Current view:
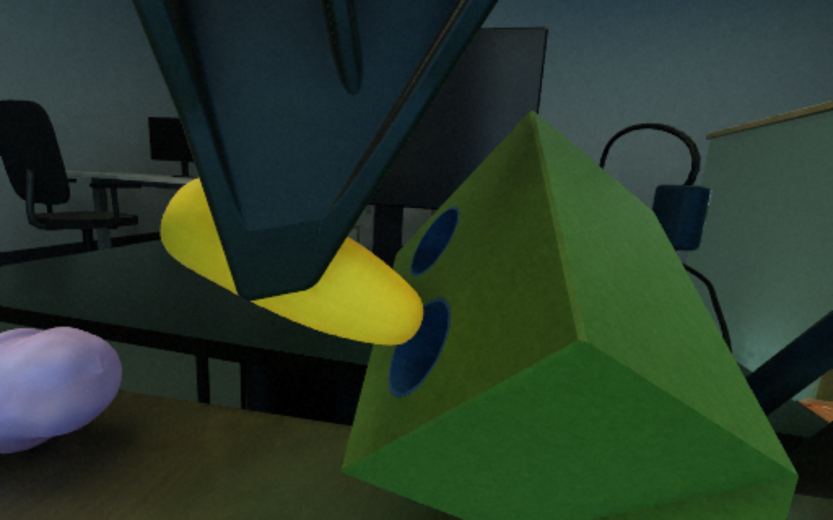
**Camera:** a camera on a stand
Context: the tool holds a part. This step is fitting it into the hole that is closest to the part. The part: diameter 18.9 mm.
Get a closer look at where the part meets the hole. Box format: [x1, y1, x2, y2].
[20, 20, 510, 510]
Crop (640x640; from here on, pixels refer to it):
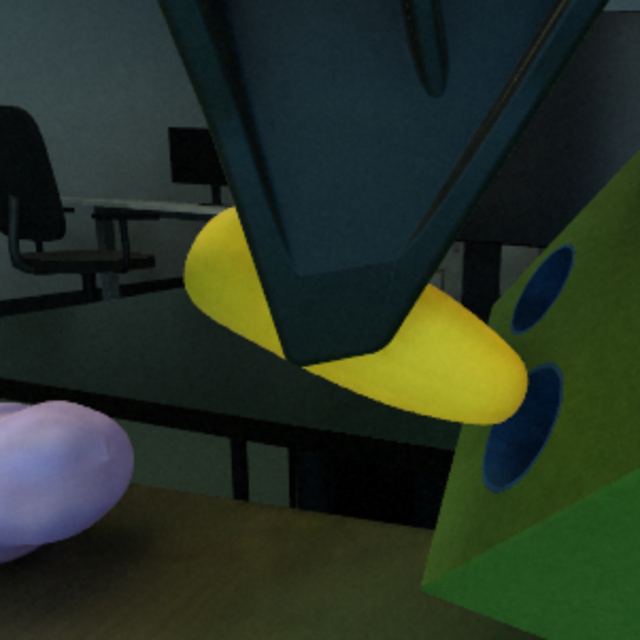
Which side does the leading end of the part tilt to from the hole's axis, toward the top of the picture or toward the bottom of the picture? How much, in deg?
2° up
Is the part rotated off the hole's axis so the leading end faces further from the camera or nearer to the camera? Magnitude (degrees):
7° nearer
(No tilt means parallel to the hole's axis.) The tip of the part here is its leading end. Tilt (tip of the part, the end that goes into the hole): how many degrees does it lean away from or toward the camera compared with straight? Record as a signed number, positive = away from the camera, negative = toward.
-7°
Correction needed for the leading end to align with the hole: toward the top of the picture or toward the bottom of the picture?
down
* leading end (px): (521, 399)
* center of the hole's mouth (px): (520, 424)
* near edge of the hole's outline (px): (545, 440)
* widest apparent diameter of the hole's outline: 131 px
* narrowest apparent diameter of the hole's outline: 52 px
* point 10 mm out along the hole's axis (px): (465, 395)
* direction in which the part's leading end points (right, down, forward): [0.87, 0.46, 0.20]
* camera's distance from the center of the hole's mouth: 8.2 cm
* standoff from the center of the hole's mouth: 1.5 mm
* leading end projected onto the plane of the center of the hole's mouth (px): (529, 403)
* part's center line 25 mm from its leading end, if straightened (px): (376, 320)
